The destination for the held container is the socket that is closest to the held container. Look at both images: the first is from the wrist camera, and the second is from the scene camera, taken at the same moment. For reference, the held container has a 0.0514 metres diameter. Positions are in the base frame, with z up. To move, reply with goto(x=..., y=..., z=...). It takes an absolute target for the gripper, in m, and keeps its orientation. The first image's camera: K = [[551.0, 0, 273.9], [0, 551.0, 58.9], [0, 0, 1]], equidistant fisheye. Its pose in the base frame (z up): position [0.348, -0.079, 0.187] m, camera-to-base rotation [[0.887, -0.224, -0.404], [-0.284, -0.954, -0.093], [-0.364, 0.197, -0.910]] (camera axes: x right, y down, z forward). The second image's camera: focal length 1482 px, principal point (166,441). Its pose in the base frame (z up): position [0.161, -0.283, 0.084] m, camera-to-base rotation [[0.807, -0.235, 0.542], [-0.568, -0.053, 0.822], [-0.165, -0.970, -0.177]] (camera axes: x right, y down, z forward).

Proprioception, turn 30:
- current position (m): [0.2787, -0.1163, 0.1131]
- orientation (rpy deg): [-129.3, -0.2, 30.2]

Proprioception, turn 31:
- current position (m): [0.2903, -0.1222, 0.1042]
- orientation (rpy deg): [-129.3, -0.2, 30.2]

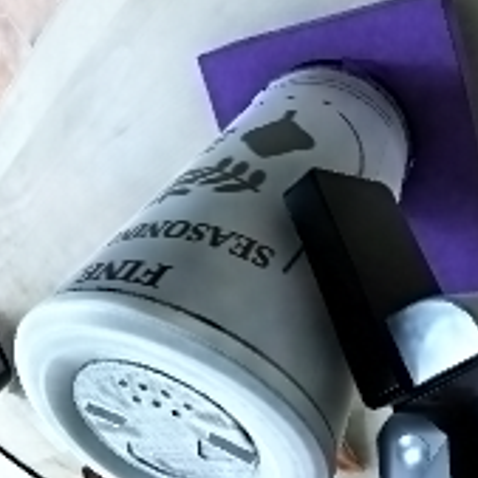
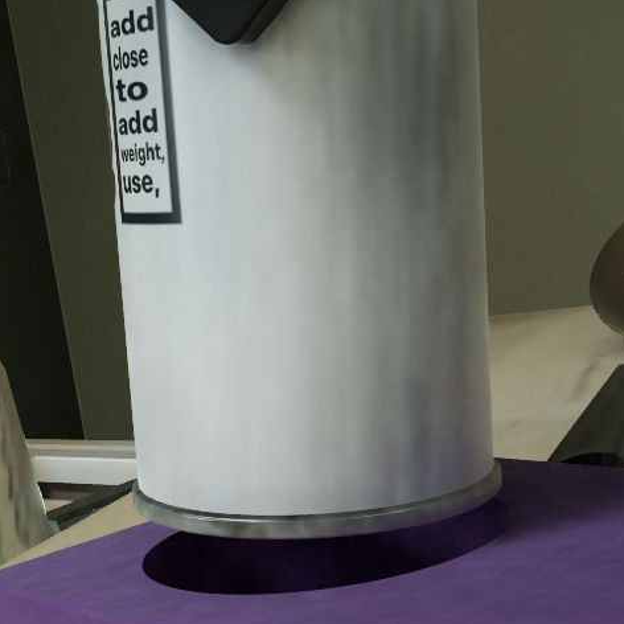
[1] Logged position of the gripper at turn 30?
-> [0.2787, -0.1163, 0.1131]
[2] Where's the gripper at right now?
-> [0.2903, -0.1222, 0.1042]
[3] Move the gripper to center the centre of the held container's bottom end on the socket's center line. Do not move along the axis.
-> goto(x=0.2902, y=-0.1230, z=0.1042)
